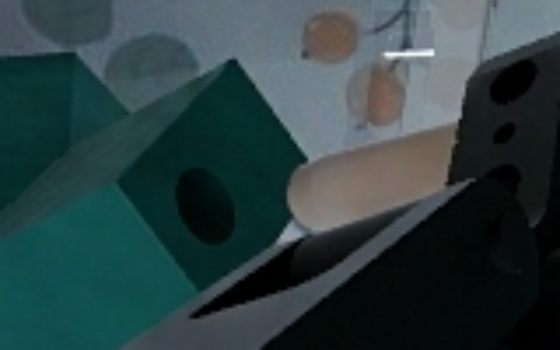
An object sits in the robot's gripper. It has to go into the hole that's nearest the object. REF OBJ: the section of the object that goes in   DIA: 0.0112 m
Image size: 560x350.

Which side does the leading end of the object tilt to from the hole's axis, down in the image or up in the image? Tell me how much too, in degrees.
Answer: 8° up
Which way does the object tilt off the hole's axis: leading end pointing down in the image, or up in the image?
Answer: Up
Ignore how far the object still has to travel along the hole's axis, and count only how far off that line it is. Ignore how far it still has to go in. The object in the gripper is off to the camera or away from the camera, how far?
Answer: Away from the camera, 1.9 mm.
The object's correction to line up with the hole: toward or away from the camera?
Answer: Toward
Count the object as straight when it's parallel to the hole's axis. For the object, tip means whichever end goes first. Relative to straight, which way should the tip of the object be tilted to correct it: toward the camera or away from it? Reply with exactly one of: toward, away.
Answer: toward
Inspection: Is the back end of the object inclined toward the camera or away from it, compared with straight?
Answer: The back end is inclined 7° toward the camera.
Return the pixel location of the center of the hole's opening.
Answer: (205, 205)
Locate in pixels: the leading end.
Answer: (297, 200)
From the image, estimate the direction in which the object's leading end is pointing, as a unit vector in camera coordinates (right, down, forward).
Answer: [-0.77, 0.24, 0.59]
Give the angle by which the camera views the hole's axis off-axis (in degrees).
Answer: 50
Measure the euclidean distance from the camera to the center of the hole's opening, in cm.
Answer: 20.8 cm
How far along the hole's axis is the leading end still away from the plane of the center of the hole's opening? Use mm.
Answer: 14.8 mm
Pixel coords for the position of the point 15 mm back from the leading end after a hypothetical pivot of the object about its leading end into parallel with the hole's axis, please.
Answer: (374, 164)
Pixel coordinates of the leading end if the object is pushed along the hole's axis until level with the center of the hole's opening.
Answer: (227, 232)
